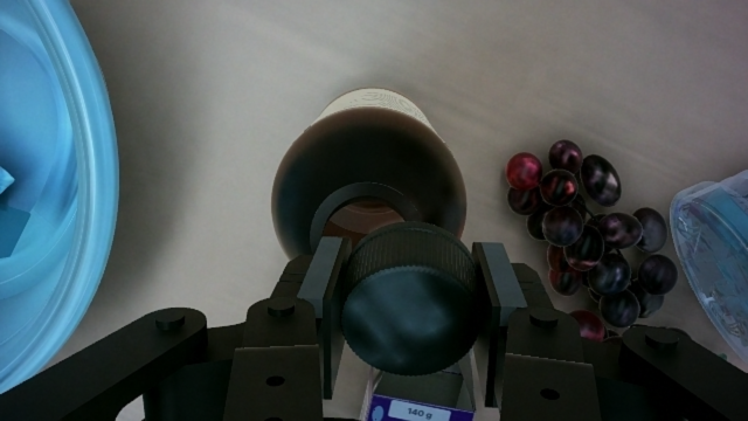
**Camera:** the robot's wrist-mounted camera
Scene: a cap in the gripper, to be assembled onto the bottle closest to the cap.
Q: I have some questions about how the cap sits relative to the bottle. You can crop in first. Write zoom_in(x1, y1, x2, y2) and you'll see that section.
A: zoom_in(270, 80, 560, 370)
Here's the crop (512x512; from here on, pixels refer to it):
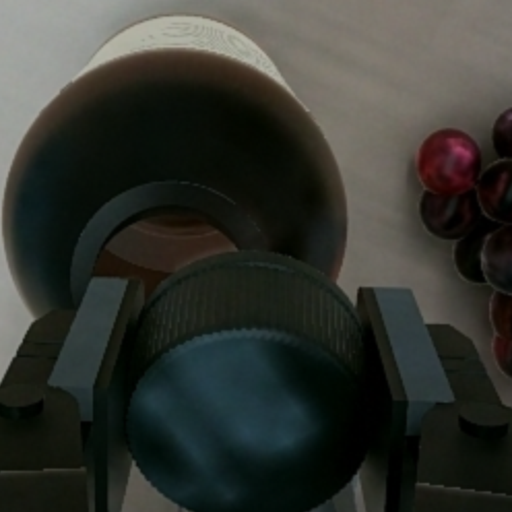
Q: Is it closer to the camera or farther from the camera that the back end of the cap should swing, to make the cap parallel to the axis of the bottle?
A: Closer
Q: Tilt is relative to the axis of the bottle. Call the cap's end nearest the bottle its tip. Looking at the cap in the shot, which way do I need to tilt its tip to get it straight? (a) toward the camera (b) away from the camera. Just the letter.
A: b
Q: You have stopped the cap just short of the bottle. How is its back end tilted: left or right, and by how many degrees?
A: Left, 4°
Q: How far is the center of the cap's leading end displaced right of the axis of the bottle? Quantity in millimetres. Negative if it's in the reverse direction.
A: 10.8
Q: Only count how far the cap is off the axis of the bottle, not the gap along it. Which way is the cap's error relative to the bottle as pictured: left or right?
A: Right
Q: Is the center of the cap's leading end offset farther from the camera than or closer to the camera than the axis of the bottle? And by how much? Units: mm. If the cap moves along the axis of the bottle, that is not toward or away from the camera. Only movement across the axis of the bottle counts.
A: Farther, 0.7 mm
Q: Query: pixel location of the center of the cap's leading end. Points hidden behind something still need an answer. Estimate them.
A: (248, 351)
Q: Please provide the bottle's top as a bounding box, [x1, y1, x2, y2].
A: [70, 182, 271, 374]
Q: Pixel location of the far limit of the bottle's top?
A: (175, 376)
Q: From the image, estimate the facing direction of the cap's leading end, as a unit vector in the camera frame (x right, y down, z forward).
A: [0.06, -0.47, 0.88]
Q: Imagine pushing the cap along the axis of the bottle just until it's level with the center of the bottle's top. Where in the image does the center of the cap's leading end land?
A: (239, 282)
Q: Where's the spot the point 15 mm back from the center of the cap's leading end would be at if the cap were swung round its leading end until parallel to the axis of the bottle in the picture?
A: (254, 395)
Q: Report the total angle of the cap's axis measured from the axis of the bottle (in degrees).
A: 14°
